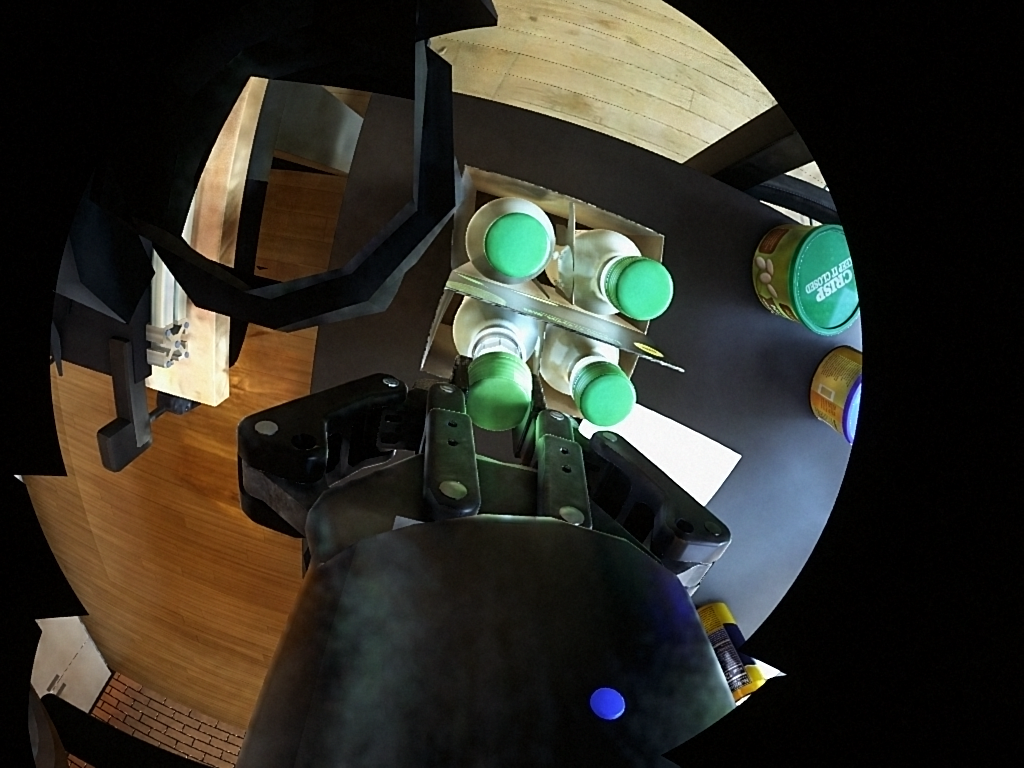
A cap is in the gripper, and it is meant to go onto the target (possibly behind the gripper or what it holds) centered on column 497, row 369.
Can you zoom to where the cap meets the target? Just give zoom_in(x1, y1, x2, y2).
zoom_in(450, 320, 570, 440)
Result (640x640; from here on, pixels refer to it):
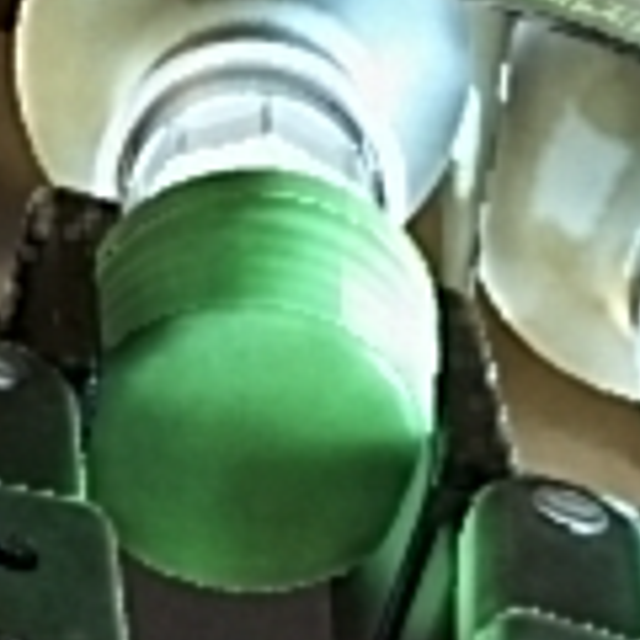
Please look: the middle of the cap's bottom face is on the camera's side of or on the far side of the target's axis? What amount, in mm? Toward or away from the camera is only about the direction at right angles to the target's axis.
1.5 mm to the far side
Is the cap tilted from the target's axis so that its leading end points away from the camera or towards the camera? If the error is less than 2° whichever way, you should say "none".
Towards
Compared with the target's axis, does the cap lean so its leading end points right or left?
Right
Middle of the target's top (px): (251, 264)
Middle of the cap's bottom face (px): (258, 315)
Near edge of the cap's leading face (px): (249, 164)
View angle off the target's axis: 17.9°
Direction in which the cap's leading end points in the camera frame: [0.02, -0.57, 0.82]
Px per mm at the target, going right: 13.1
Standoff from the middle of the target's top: 7.8 mm
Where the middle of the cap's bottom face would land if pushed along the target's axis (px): (257, 282)
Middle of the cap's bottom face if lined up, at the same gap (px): (252, 296)
